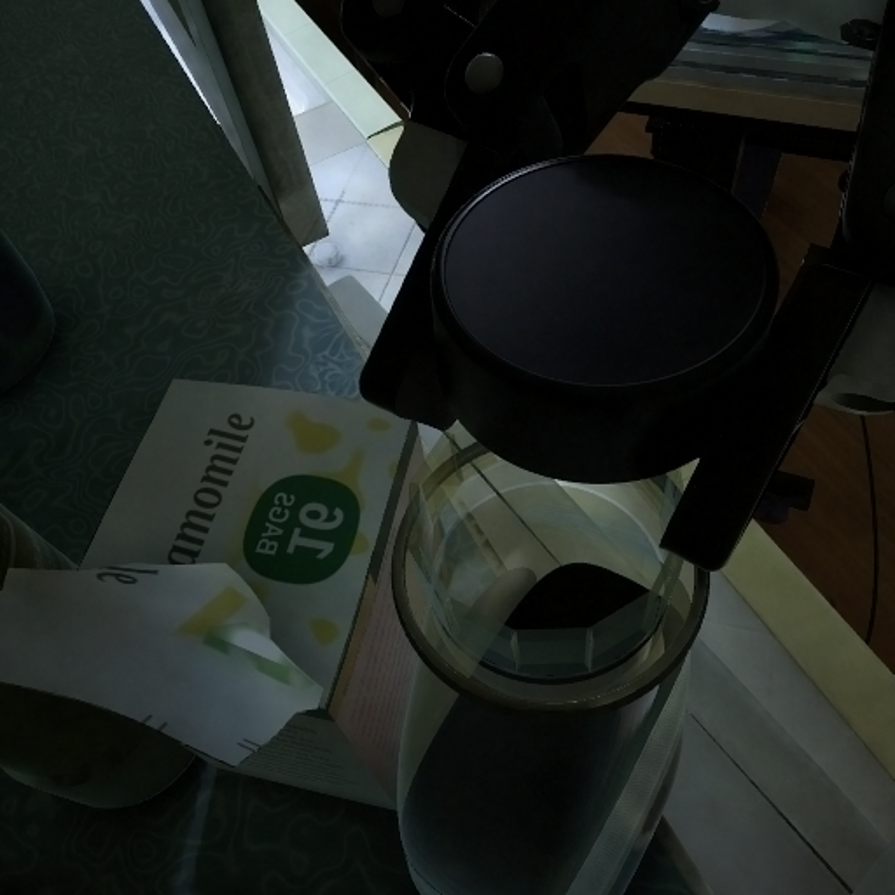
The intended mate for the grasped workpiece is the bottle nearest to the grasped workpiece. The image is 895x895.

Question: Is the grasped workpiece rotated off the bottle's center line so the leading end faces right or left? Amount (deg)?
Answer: Left, 1°
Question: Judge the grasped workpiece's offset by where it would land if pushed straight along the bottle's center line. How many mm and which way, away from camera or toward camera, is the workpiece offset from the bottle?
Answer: 20 mm away from the camera.
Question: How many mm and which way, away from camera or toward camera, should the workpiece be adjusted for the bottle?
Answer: 20 mm toward the camera.
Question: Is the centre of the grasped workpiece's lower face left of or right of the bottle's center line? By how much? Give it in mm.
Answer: Right, 6 mm
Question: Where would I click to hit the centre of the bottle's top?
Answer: (543, 506)
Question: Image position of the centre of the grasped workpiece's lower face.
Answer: (592, 351)
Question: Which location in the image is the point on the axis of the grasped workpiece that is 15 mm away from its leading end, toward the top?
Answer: (599, 267)
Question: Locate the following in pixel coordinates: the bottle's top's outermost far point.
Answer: (546, 393)
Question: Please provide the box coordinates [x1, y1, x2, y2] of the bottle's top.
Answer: [406, 394, 688, 642]
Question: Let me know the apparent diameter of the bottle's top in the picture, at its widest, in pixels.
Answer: 283 px
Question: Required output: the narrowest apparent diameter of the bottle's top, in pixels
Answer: 248 px
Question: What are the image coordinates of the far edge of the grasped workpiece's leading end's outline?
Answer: (591, 241)
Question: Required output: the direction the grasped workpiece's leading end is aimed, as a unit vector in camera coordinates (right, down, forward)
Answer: [0.10, 0.54, 0.83]
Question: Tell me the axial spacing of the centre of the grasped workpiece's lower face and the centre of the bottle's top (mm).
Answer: 5 mm
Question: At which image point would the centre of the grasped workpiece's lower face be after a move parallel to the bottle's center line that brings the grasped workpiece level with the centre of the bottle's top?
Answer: (591, 374)
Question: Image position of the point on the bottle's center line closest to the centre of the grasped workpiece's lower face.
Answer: (542, 486)
